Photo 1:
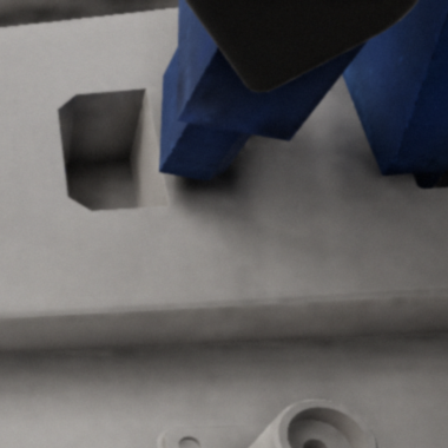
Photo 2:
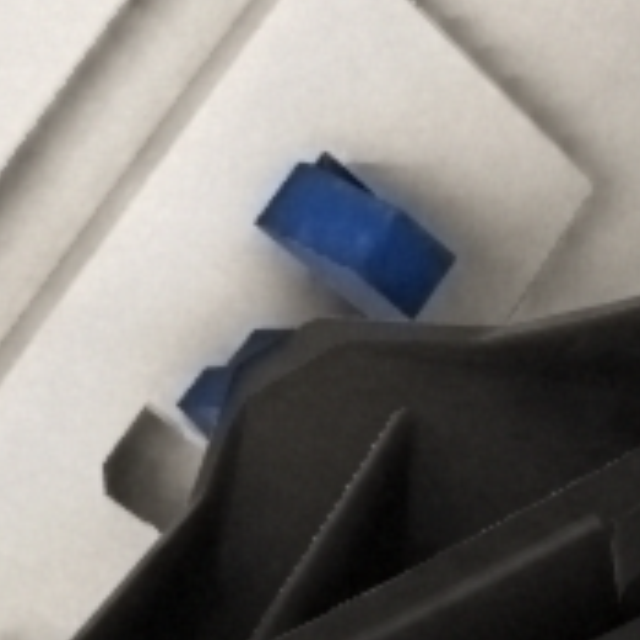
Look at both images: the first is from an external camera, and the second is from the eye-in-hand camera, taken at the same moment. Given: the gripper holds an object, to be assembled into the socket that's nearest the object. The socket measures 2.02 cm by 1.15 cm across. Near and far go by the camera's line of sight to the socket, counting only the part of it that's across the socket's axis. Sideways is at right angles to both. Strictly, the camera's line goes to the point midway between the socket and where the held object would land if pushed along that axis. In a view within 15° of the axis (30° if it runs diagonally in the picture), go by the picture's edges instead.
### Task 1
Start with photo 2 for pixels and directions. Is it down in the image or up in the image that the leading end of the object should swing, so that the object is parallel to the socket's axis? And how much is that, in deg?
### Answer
up, 11.3°
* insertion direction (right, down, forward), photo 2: [-0.44, -0.16, 0.88]
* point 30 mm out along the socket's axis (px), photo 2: (305, 554)
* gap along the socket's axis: 2.3 mm
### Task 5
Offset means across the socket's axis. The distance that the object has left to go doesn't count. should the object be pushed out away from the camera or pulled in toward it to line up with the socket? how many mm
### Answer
pulled in toward the camera, 2.0 mm
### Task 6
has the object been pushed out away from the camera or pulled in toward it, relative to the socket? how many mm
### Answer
pushed out away from the camera, 2.0 mm
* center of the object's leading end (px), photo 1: (192, 128)
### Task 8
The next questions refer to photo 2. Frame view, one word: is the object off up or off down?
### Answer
up
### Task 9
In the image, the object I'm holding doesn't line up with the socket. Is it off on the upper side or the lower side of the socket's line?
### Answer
upper
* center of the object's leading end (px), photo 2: (239, 428)
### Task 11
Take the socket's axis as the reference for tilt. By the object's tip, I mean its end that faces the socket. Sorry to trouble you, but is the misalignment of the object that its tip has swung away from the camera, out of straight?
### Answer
No
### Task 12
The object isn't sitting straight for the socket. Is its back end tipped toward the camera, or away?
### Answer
Away
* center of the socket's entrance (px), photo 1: (109, 147)
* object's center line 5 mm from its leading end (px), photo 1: (214, 92)
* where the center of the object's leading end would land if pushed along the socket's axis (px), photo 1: (187, 143)
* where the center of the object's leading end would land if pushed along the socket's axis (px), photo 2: (231, 424)
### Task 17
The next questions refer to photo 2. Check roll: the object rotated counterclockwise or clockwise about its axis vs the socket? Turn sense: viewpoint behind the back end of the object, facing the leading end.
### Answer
clockwise
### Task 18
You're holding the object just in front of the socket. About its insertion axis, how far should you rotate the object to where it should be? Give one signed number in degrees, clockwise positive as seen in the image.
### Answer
-9.5°
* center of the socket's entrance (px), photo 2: (183, 487)
